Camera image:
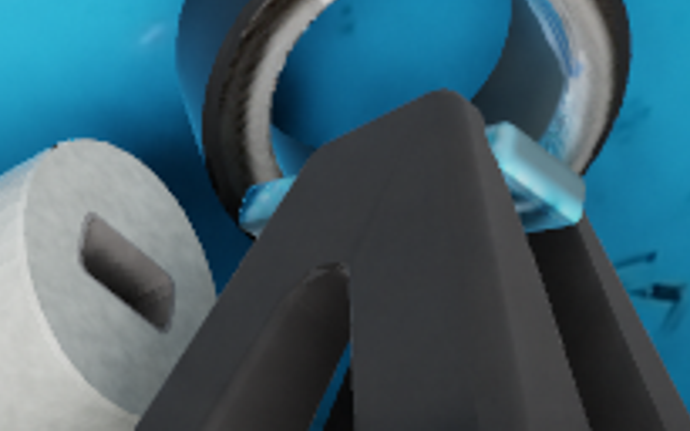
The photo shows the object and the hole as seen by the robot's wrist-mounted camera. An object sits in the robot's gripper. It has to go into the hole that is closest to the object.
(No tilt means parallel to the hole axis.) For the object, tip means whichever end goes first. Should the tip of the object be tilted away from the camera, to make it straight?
No

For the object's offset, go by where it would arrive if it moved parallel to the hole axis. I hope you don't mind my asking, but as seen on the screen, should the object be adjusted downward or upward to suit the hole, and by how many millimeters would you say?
Upward, 2.5 mm

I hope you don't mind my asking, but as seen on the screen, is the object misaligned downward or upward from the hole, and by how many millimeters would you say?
Downward, 2.5 mm

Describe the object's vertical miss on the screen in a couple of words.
Too far down

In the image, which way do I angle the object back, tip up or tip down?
Tip down

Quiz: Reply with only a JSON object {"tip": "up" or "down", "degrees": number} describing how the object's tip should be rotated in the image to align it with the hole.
{"tip": "down", "degrees": 9}
